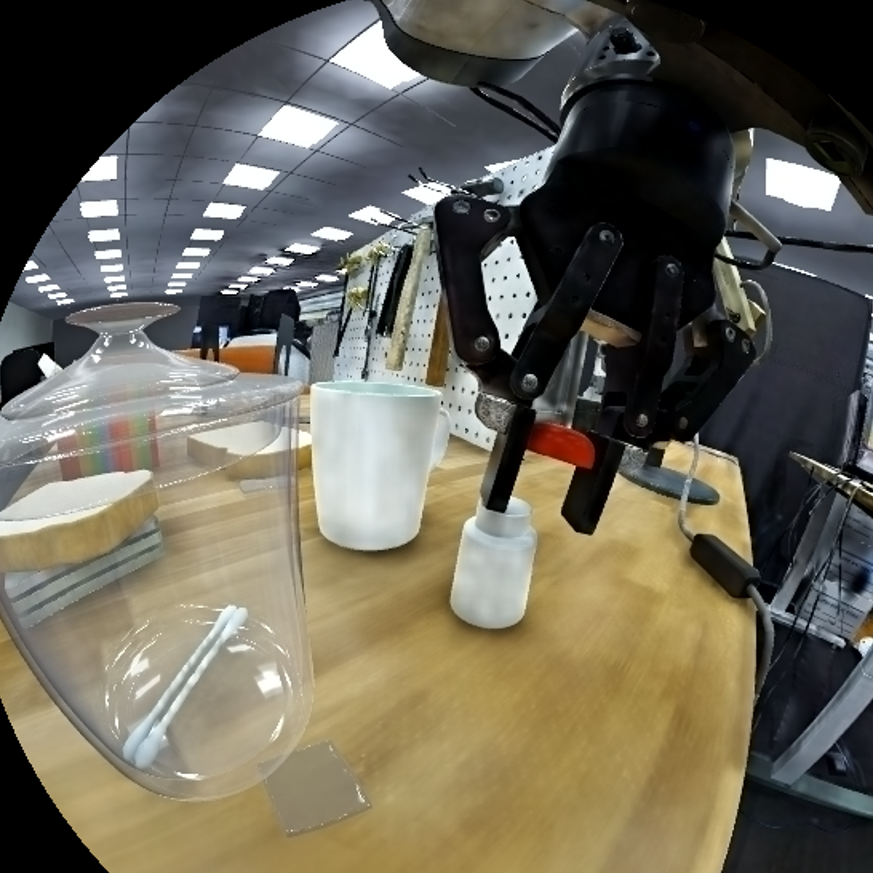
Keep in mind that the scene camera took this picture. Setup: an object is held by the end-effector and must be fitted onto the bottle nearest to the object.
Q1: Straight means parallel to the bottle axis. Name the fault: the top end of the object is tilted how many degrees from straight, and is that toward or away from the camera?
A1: 10 degrees away from the camera
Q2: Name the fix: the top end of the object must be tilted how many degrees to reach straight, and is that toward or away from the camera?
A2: 10 degrees toward the camera
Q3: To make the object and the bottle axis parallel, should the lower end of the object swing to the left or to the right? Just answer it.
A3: right
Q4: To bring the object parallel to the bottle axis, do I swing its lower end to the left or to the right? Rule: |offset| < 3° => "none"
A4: right
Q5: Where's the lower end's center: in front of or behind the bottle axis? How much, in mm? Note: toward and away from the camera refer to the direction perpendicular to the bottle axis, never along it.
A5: in front, 1.2 mm
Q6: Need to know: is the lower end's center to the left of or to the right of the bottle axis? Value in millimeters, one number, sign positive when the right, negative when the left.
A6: 14.7
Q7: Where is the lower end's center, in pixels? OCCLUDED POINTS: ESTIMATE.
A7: (553, 457)
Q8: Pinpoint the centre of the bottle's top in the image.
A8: (505, 503)
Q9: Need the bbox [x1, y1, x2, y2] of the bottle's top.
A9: [478, 493, 532, 515]
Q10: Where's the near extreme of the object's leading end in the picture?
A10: (556, 459)
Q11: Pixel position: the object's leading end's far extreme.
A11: (551, 456)
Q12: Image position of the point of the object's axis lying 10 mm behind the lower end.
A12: (561, 432)
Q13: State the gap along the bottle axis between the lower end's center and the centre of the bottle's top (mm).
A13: 22.4 mm
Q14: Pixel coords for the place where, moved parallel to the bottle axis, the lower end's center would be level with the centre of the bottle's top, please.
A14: (542, 512)
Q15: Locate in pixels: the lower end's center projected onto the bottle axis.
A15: (515, 449)
